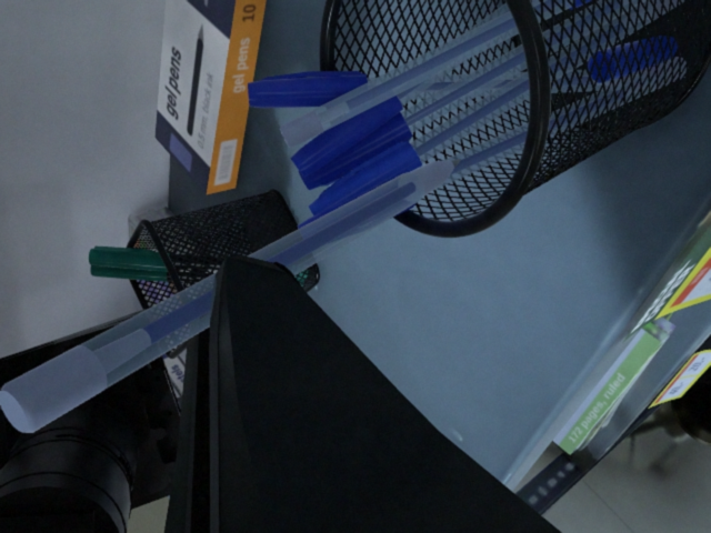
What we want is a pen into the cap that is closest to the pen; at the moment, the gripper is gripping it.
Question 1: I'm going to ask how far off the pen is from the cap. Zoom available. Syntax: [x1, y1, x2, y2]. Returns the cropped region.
[320, 0, 650, 330]
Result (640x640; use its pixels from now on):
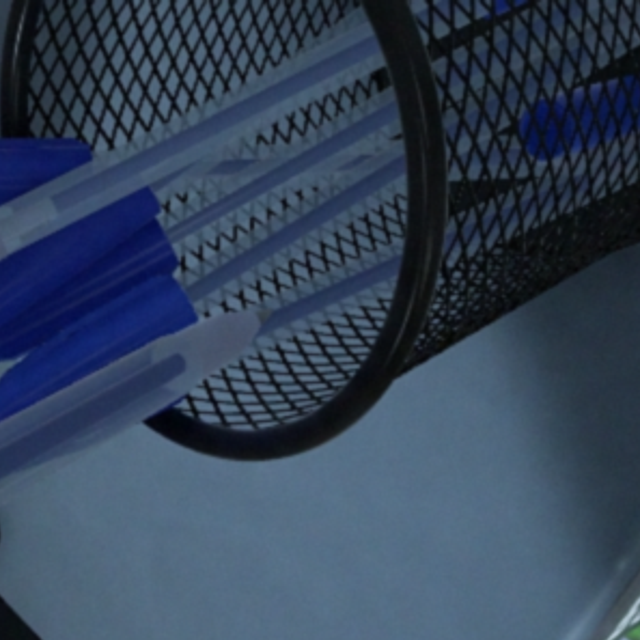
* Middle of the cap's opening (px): (544, 129)
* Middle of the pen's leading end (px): (270, 311)
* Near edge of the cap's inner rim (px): (564, 122)
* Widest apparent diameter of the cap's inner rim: 49 px
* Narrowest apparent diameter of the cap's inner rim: 42 px
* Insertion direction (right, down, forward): [0.77, -0.33, 0.55]
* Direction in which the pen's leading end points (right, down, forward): [0.57, -0.37, 0.73]
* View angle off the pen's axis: 32 deg
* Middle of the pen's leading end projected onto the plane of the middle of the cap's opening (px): (542, 214)

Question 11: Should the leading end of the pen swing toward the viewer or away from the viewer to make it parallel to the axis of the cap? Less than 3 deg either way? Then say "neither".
Toward

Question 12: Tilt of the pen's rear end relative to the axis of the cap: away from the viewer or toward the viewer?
Toward

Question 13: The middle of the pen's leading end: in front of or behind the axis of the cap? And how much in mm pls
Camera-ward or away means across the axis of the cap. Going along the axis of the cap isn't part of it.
Behind, 4.2 mm

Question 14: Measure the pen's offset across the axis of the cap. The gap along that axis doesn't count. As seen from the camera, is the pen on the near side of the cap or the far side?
far
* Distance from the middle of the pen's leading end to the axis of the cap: 13.4 mm
